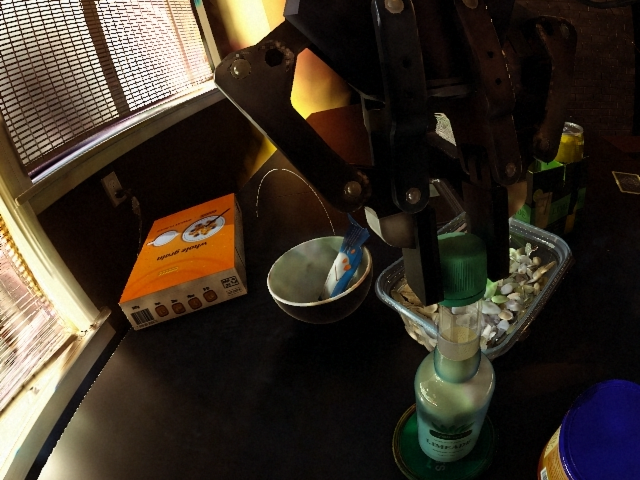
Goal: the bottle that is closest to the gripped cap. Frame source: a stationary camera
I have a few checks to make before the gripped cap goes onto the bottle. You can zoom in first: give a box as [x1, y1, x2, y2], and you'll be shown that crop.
[400, 220, 520, 340]
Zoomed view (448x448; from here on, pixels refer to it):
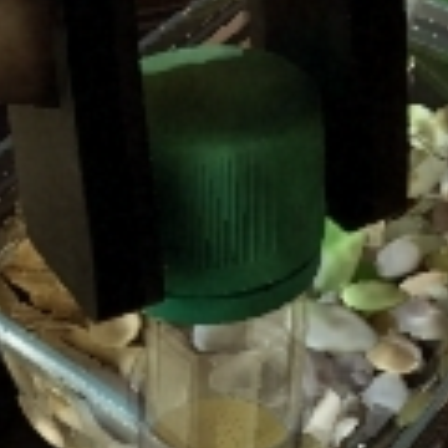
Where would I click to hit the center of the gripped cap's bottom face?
(213, 259)
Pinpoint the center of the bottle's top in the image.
(226, 301)
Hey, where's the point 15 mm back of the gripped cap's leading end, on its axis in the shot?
(207, 142)
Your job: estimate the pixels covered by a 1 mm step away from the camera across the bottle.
6.1
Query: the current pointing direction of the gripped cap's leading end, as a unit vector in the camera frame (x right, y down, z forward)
[0.24, 0.90, 0.37]
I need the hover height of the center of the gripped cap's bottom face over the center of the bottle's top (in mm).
7
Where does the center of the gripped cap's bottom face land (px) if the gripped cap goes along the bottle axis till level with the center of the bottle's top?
(212, 305)
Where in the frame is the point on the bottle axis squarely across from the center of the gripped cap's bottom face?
(227, 255)
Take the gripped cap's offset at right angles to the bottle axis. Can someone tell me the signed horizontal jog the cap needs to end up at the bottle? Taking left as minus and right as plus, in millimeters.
+2 mm
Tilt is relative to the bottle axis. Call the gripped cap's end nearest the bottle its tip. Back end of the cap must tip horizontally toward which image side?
Right
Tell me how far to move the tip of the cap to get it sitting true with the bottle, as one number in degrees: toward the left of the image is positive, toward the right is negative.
3°
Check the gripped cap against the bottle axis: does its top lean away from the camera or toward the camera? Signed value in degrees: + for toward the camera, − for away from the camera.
-10
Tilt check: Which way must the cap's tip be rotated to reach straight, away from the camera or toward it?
The tip must be rotated 10° away from the camera.
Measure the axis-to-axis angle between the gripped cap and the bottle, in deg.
10
